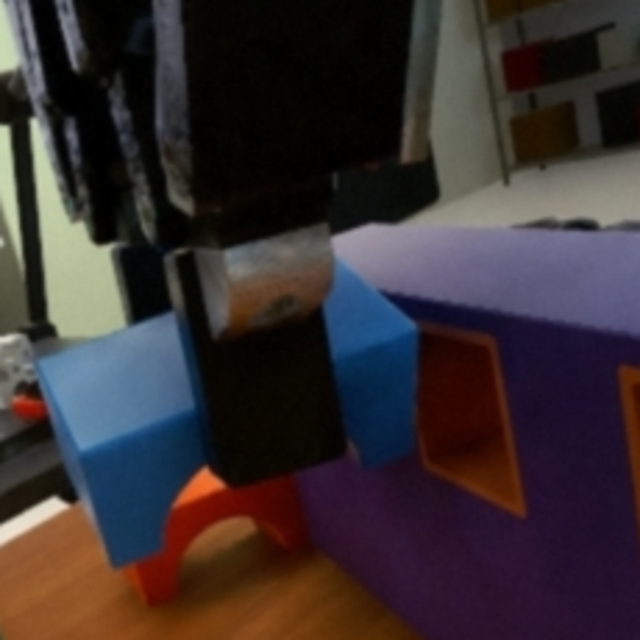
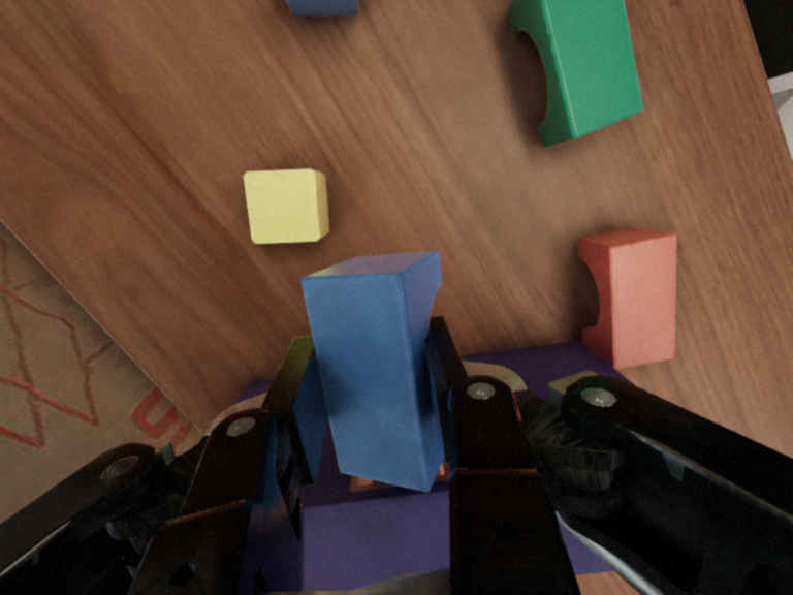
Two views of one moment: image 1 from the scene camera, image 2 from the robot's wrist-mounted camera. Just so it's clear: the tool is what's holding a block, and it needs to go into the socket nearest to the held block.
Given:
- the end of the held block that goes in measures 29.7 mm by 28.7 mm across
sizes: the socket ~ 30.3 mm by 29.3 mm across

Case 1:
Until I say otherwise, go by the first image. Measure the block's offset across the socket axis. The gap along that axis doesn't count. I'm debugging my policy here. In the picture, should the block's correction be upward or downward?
Downward

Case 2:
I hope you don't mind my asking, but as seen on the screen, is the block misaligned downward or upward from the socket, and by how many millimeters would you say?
Upward, 16 mm

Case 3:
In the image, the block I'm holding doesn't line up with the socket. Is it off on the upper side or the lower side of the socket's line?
upper

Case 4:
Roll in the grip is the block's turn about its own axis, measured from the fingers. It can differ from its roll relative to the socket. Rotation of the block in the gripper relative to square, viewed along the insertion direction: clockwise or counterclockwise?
Clockwise

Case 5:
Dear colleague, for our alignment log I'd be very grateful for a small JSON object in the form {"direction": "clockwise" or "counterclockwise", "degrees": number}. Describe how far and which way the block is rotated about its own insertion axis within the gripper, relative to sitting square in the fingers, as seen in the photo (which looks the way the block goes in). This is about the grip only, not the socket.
{"direction": "clockwise", "degrees": 26}

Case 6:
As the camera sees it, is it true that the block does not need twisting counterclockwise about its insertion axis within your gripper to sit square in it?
No

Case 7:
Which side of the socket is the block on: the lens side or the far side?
the lens side

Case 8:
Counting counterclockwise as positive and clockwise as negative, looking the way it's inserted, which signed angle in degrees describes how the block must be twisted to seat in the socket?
25°

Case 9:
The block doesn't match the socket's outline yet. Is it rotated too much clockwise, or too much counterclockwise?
It's rotated too much clockwise.
